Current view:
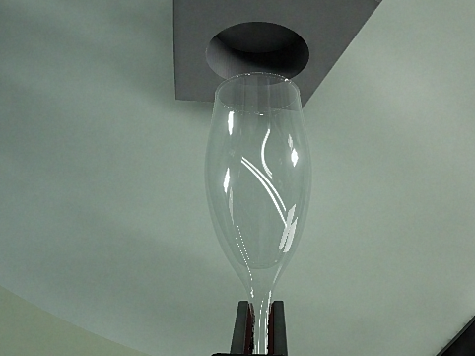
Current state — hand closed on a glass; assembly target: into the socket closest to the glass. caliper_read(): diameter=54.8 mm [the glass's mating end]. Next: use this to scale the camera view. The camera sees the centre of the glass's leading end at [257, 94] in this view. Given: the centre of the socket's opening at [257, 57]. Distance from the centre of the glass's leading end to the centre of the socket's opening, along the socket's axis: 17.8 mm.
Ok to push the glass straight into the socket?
Not yet. Tilt the glass's back end 3° toward the camera, pivoting on its leading end. Shift the glass 13 mm toward the camera. Then push it straight in.
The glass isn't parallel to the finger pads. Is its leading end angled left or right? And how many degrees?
0°
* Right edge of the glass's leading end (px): [299, 95]
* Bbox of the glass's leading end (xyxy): [215, 71, 299, 112]
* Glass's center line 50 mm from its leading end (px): [257, 177]
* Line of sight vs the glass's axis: 60°
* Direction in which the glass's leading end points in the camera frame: [-0.01, -0.98, 0.18]
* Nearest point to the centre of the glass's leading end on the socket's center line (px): [257, 82]
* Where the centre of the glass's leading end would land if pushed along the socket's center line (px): [257, 70]
